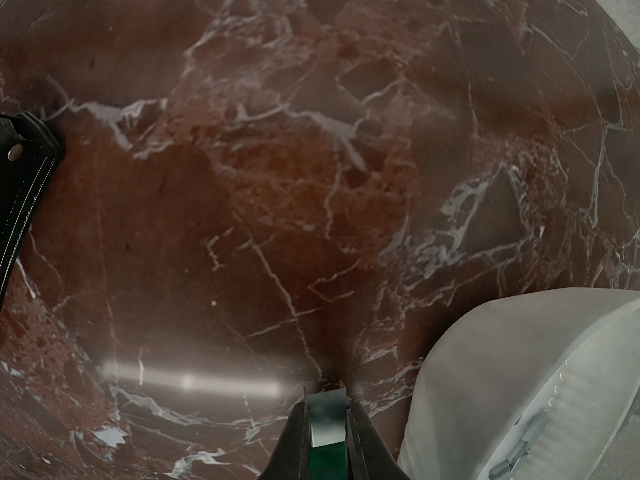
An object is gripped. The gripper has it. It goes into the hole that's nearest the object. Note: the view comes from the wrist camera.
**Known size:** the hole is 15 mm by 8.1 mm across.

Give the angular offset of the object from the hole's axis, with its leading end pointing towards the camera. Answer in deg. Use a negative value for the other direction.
4
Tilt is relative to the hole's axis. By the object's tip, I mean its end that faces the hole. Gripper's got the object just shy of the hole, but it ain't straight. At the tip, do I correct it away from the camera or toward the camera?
Away
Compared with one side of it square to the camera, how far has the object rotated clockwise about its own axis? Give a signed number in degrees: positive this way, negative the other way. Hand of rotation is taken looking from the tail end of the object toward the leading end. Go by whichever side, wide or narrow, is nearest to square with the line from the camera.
-13
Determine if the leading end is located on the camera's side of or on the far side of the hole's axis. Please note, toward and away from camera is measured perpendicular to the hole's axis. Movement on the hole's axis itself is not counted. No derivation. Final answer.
far side
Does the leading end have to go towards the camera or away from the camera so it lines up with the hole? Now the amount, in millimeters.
towards, 1.7 mm
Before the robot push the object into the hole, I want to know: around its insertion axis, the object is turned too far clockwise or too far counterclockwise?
Too far counterclockwise
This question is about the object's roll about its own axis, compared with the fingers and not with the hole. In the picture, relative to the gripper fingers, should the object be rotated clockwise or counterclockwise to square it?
It should be rotated clockwise.
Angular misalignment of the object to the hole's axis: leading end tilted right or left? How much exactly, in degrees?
right, 4°
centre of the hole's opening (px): (326, 458)
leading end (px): (327, 438)
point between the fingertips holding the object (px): (325, 414)
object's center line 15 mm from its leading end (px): (325, 406)
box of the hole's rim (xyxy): [305, 450, 347, 466]
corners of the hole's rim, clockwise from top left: (307, 450), (346, 451), (347, 466), (305, 466)
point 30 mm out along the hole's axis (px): (328, 399)
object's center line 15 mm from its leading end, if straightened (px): (328, 408)
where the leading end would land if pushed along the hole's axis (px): (327, 455)
